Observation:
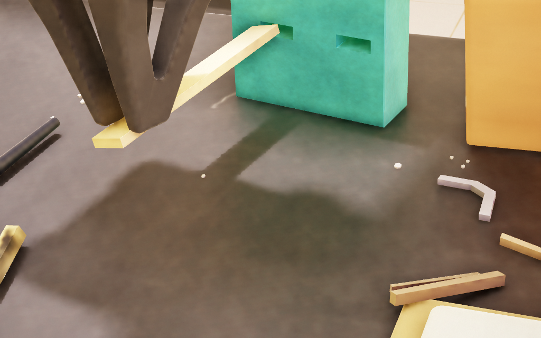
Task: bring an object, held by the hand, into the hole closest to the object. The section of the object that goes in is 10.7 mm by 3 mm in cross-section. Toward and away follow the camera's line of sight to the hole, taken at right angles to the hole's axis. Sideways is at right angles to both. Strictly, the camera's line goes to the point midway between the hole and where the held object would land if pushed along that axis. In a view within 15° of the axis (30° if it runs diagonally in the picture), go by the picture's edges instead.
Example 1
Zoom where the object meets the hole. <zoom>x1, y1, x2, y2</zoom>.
<zoom>180, 0, 310, 130</zoom>
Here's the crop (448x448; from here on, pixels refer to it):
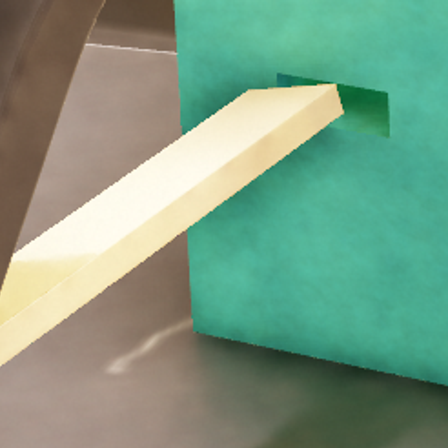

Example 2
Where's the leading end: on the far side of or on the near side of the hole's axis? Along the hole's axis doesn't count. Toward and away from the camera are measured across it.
far side

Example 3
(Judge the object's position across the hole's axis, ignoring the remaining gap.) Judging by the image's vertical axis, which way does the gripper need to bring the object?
Down

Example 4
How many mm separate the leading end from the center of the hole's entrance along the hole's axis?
2.4 mm

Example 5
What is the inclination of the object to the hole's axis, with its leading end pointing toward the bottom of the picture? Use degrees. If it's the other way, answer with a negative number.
0

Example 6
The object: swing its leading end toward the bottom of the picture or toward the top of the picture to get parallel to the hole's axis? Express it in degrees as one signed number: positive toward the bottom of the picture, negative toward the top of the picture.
0

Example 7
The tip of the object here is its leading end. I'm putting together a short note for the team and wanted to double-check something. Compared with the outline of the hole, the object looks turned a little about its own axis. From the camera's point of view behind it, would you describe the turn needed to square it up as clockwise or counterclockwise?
Clockwise

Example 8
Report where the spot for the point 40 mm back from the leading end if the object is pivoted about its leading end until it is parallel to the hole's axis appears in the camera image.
(74, 254)

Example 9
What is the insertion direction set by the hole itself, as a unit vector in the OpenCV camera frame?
[0.49, -0.44, 0.75]

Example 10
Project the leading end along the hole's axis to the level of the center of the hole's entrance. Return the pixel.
(309, 91)

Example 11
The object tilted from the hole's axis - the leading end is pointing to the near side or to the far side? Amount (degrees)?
near side, 1°

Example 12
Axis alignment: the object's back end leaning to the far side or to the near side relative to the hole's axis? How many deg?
far side, 1°

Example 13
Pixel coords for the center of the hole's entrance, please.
(333, 105)

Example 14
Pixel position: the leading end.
(297, 100)
